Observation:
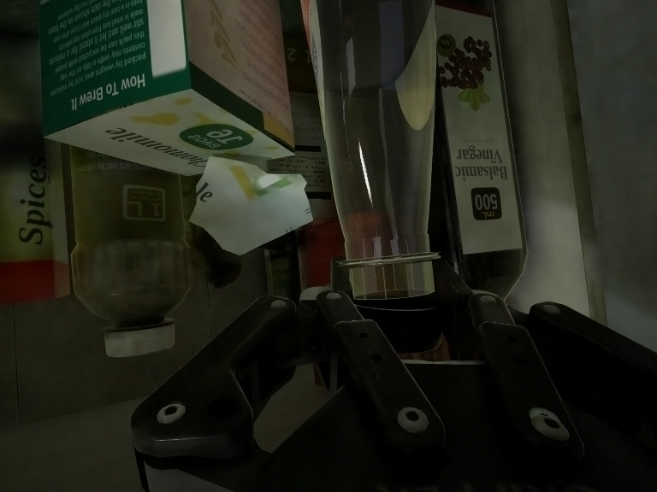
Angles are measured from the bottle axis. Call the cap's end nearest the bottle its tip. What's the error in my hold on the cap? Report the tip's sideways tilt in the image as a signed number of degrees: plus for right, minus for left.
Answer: 7°

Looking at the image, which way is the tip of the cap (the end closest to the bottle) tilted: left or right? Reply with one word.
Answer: right

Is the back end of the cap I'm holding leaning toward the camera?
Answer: No.

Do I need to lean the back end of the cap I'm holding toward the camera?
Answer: Yes.
